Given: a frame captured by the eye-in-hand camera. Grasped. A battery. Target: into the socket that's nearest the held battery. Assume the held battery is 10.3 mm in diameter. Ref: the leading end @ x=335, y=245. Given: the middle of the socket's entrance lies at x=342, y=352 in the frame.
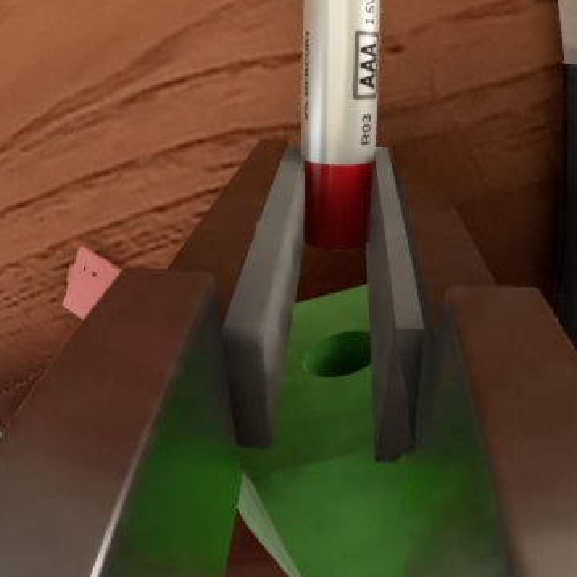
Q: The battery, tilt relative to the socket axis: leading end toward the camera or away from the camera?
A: Away

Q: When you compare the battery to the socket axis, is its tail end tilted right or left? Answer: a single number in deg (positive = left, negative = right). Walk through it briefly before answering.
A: Leading end at x=335, y=245
30 mm back along its center line: x=341, y=37
If it were straight, that would be at x=281, y=45
The difference has a component of 57.7 px right
At about 7.34 px/mm, that's 57.7 / 7.34 = 7.9 mm
Its tail end leans asin(7.9 / 30) = 15° that way, so its leading end points left
So: -15

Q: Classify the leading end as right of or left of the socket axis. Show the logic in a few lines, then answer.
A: Leading end at x=335, y=245, socket at x=342, y=352
Gap along the axis ≈ 16.9 mm
Pushed straight in, it lands at x=359, y=341
Its miss has a component of 20.1 px right
Scale that way ≈ 6.24 px/mm
Offset = 20.1 / 6.24 = 3.2 mm
So: Right

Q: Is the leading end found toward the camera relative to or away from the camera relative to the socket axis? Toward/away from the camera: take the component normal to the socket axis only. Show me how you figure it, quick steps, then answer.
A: Leading end at x=335, y=245, socket at x=342, y=352
Gap along the axis ≈ 16.9 mm
Pushed straight in, it lands at x=359, y=341
Its miss has a component of 6.4 px away from the camera
Scale that way ≈ 3.11 px/mm
Offset = 6.4 / 3.11 = 2.1 mm
So: Away
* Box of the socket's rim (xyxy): [302, 331, 382, 377]
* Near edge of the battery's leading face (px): x=338, y=259
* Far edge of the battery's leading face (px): x=331, y=232
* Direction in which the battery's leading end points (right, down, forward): [-0.02, 0.92, 0.40]
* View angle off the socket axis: 60°
